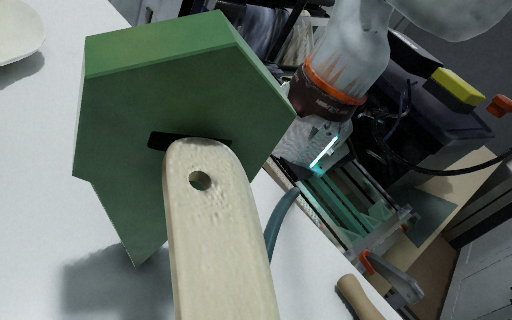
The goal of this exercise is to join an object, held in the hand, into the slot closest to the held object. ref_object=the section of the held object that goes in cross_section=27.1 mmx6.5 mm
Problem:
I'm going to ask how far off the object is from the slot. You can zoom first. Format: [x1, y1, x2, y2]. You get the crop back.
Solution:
[100, 60, 360, 320]
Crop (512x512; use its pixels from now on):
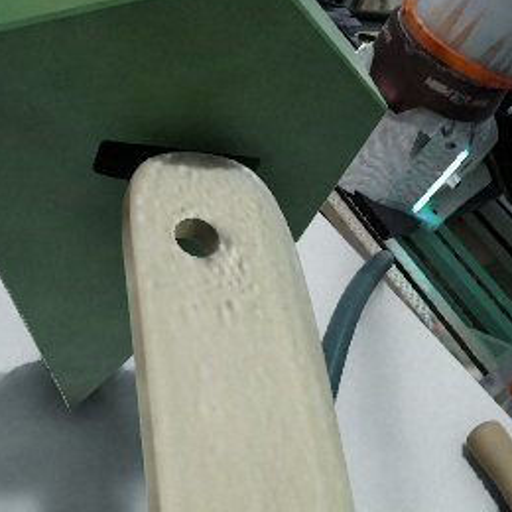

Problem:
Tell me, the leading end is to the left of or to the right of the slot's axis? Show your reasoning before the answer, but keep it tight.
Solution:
Leading end at [196, 161], slot at [179, 167]
Gap along the axis ≈ 2.0 mm
Pushed straight in, it lands at [194, 153]
Its miss has a component of 17.9 px right
Scale that way ≈ 5.68 px/mm
Offset = 17.9 / 5.68 = 3.2 mm
Final answer: Right

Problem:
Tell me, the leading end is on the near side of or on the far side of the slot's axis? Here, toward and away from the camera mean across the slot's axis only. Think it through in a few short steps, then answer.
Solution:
Leading end at [196, 161], slot at [179, 167]
Gap along the axis ≈ 2.0 mm
Pushed straight in, it lands at [194, 153]
Its miss has a component of 10.1 px to the near side
Scale that way ≈ 3.84 px/mm
Offset = 10.1 / 3.84 = 2.6 mm
Final answer: Near side

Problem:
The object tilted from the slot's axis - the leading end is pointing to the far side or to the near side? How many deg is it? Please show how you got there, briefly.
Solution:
If it were straight, the object would be seen about 47° from end-on
It's seen about 52° from end-on
Its tail end leans 52 - 47 = 5° to the far side, so its leading end points to the near side
Final answer: Near side, 5 degrees

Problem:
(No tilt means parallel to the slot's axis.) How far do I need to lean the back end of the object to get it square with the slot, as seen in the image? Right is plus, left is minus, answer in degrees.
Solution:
5°

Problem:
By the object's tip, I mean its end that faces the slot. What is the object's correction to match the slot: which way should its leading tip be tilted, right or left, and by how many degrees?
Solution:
Left, 5 degrees
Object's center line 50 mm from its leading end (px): [247, 455]
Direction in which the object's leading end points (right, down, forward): [-0.23, -0.81, 0.55]
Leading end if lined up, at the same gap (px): [181, 175]
